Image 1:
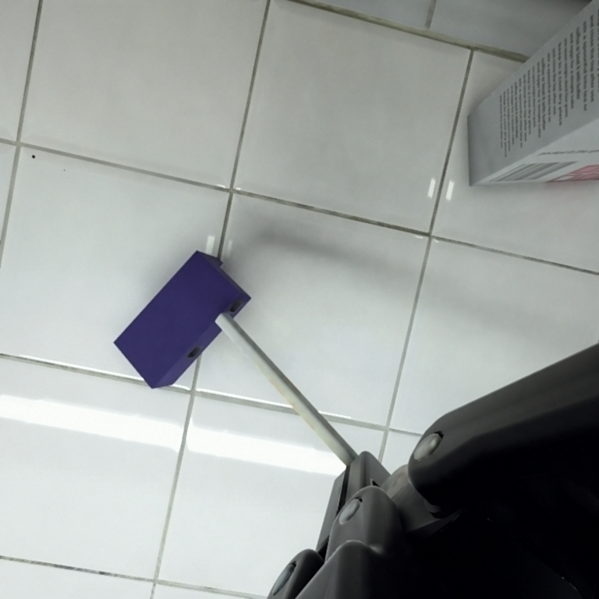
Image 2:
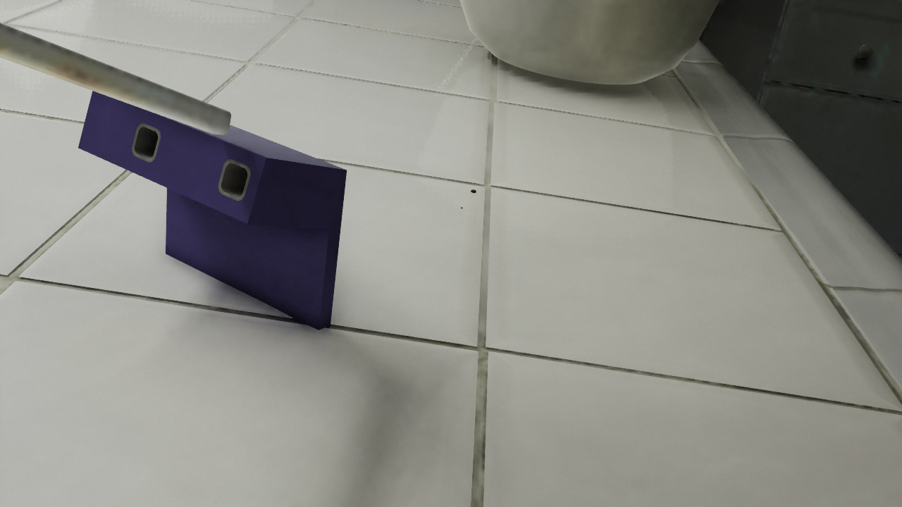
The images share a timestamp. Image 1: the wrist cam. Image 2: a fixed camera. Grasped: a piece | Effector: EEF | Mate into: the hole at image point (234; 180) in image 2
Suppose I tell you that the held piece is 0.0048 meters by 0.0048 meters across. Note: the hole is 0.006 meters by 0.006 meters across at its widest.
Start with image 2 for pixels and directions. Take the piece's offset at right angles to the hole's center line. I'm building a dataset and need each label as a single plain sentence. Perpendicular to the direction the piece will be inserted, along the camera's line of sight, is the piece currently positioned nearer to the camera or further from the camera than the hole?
It is positioned further from the camera.

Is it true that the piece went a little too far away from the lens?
Yes

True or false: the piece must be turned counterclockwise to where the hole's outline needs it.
False

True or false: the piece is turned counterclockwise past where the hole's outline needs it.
True

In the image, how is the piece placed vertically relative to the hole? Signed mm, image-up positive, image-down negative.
+10.7 mm

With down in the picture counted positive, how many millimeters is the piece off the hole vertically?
-10.7 mm

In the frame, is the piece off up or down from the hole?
up

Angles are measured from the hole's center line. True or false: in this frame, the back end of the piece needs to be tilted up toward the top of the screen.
False
